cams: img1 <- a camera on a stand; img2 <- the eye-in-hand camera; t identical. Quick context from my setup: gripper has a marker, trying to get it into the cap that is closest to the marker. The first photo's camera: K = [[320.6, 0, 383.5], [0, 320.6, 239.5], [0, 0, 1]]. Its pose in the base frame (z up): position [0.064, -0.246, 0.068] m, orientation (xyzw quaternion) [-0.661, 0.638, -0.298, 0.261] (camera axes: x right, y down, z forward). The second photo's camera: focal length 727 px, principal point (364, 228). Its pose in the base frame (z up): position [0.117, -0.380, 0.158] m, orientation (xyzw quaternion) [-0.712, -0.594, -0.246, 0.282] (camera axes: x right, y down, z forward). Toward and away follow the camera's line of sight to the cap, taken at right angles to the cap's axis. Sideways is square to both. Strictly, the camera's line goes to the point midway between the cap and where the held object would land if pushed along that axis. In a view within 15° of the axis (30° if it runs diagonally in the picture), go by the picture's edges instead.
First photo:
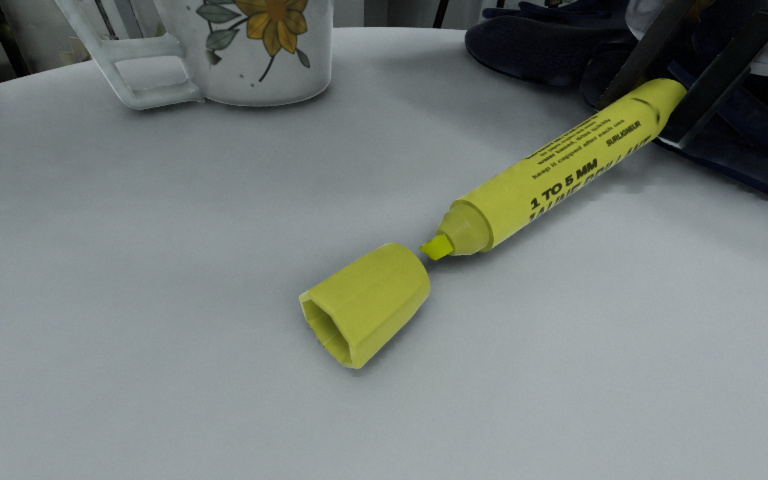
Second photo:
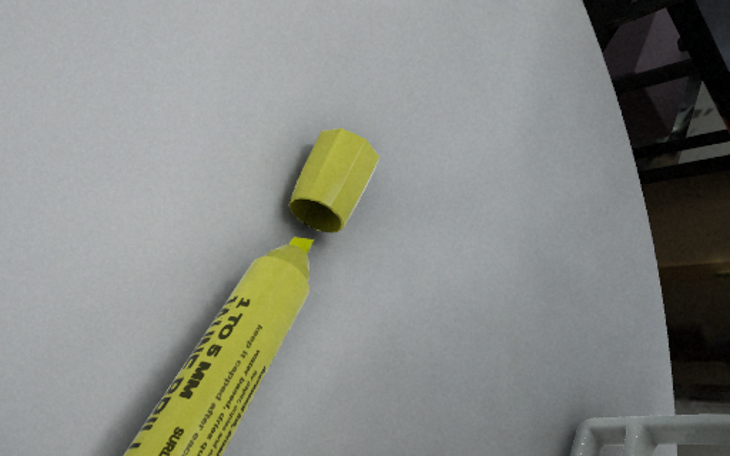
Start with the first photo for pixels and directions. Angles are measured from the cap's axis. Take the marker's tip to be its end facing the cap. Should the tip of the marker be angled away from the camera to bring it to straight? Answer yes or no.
no
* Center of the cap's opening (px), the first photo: (404, 271)
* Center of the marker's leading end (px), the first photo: (422, 254)
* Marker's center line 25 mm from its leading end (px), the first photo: (493, 209)
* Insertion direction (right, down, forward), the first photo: [-0.70, 0.46, -0.55]
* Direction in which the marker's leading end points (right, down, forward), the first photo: [-0.81, 0.48, -0.32]
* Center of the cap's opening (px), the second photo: (315, 215)
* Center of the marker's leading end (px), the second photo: (307, 237)
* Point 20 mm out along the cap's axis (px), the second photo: (284, 278)
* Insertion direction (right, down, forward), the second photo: [0.37, -0.80, 0.47]
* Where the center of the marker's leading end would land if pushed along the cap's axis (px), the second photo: (318, 215)
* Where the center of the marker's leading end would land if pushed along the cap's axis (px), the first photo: (403, 269)
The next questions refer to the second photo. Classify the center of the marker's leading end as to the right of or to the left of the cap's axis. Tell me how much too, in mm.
0.6 mm right
